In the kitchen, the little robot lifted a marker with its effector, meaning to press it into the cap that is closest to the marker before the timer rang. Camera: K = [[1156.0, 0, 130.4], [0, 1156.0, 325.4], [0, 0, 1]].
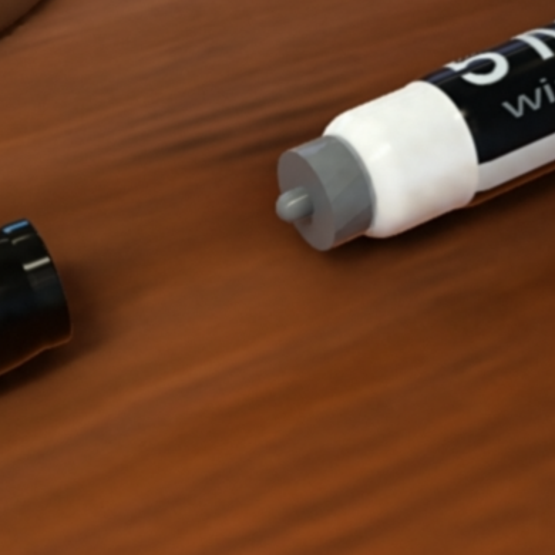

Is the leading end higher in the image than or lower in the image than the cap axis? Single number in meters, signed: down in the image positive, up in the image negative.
0.0023
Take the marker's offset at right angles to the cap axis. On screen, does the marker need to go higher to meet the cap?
Yes
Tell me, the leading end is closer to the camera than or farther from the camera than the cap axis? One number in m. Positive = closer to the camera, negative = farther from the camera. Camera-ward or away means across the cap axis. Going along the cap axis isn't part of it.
0.0023
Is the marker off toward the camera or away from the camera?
toward the camera
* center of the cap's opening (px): [46, 279]
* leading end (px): [277, 212]
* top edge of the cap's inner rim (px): [25, 222]
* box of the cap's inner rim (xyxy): [23, 223, 70, 333]
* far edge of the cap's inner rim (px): [36, 283]
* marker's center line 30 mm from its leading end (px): [481, 125]
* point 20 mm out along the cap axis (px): [198, 222]
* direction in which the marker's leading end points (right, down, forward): [-0.89, 0.39, -0.23]
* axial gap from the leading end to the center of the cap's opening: 0.0291 m
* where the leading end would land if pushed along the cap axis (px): [57, 296]
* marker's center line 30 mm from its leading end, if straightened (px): [483, 135]
